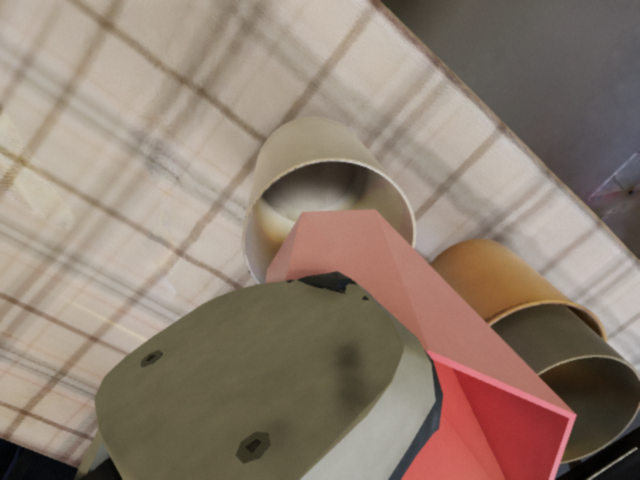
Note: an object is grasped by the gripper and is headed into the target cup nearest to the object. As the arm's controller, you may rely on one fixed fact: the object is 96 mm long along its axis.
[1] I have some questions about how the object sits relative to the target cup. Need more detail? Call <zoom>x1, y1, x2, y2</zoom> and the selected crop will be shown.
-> <zoom>80, 110, 430, 460</zoom>
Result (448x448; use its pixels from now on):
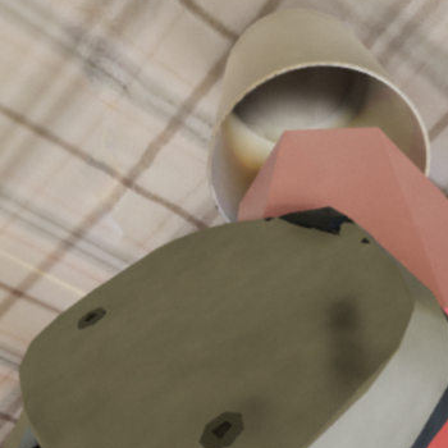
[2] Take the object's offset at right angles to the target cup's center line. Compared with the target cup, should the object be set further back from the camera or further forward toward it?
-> Further forward
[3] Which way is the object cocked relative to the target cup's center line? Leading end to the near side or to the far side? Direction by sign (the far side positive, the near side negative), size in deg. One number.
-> 1
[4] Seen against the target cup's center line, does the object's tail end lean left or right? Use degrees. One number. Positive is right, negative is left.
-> 1
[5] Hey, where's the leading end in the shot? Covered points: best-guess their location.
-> (329, 200)
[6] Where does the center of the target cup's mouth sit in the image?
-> (320, 170)
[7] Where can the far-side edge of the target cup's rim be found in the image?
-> (342, 255)
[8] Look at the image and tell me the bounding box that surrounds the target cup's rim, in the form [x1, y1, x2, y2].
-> [211, 66, 426, 258]
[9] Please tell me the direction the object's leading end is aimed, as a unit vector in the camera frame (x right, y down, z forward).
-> [-0.12, -0.43, 0.90]
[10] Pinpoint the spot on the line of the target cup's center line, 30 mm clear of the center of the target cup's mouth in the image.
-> (333, 219)
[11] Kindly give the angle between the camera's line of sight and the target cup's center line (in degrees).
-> 28°
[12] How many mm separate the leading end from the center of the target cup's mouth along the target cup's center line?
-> 13.5 mm
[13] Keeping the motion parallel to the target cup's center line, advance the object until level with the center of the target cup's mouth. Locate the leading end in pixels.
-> (323, 179)
